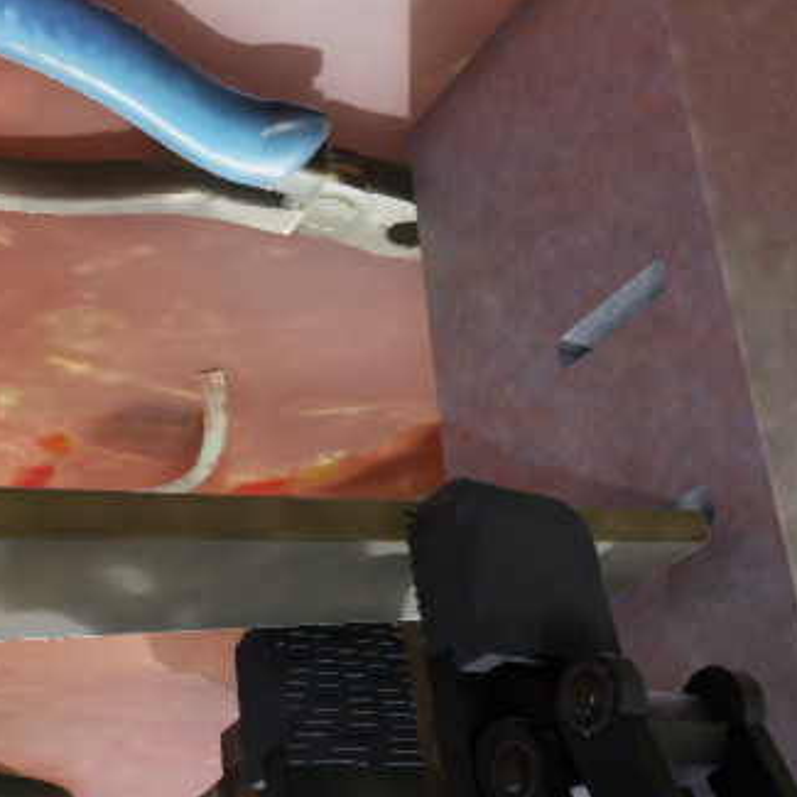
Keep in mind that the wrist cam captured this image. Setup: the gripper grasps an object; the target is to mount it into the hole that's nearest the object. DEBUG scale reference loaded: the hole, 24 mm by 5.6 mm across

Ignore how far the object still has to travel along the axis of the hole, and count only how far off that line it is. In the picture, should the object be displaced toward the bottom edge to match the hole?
No
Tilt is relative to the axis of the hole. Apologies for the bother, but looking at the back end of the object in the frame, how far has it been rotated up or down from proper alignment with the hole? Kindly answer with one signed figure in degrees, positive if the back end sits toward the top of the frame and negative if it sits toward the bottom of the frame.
-7°
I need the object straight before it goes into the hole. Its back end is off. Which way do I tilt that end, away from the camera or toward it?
Away from the camera.
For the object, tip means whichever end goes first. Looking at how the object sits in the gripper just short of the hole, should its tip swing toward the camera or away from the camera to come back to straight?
Its tip should swing 10° toward the camera.
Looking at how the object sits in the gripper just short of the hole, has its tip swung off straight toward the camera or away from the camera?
Its tip has swung 10° away from the camera.
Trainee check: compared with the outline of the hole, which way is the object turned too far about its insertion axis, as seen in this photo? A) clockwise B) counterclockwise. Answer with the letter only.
B
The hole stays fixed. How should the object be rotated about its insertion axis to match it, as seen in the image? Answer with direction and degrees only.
clockwise 3 degrees
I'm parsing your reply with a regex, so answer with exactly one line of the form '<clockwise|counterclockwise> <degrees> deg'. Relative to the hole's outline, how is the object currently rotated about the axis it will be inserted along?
counterclockwise 3 deg
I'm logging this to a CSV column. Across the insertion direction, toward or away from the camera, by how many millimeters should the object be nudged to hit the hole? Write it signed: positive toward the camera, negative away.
-4
